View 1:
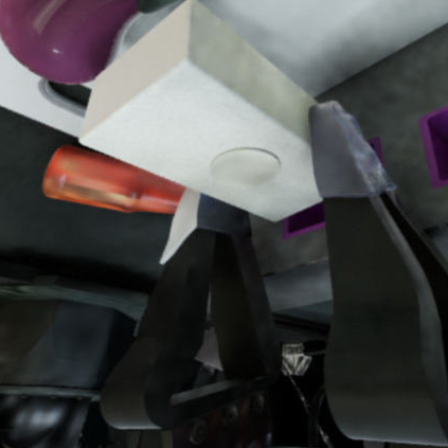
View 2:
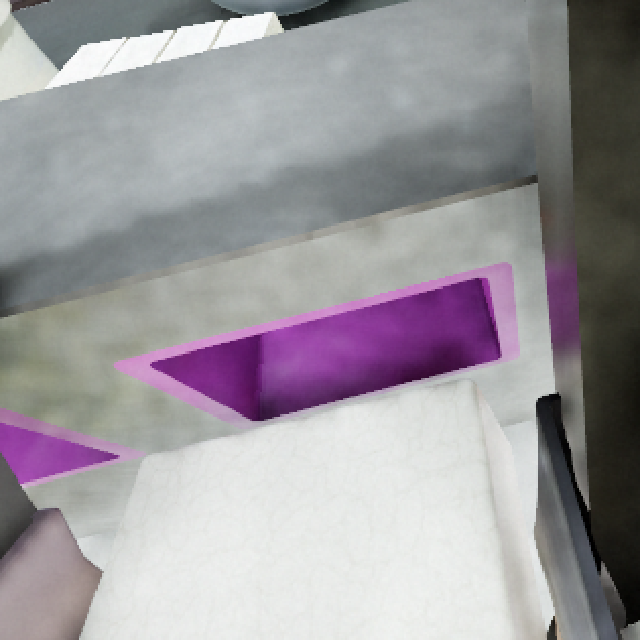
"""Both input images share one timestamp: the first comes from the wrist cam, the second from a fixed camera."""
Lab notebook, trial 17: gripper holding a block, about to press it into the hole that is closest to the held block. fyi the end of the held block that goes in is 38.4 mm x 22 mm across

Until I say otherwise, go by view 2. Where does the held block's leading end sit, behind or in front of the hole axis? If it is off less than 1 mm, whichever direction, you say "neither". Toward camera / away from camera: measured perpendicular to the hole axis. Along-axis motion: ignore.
neither
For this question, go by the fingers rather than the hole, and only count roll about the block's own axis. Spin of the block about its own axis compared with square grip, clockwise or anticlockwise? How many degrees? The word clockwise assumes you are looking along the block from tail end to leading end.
anticlockwise, 6°
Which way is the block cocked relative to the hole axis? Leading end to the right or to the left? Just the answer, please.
right
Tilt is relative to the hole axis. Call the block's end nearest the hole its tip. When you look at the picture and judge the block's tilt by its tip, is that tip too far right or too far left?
The tip is too far right.
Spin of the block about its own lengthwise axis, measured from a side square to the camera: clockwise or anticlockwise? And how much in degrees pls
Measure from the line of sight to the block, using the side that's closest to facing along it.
anticlockwise, 27°
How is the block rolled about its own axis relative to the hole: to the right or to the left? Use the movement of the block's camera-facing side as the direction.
left
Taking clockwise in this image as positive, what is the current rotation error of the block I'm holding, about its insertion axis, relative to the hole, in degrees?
-6°
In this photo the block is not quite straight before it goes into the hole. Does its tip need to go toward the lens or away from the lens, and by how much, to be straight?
Toward the lens, 4°
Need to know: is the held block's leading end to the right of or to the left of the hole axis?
left
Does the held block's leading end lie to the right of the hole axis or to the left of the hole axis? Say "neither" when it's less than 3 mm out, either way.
neither
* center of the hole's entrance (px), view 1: [329, 189]
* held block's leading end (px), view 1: [313, 177]
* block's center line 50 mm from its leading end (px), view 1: [206, 113]
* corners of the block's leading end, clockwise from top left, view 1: [270, 172], [352, 130], [365, 183], [275, 223]
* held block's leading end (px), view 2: [346, 446]
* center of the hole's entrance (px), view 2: [353, 360]
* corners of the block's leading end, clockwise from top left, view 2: [139, 452], [473, 371], [510, 441], [257, 498]
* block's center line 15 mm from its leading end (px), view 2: [337, 597]
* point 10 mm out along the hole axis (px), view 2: [358, 432]
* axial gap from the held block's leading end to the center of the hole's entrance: 12 mm
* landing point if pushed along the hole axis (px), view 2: [342, 360]
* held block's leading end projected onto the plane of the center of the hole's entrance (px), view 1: [332, 189]
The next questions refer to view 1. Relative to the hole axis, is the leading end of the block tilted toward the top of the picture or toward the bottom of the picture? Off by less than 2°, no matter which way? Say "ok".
ok
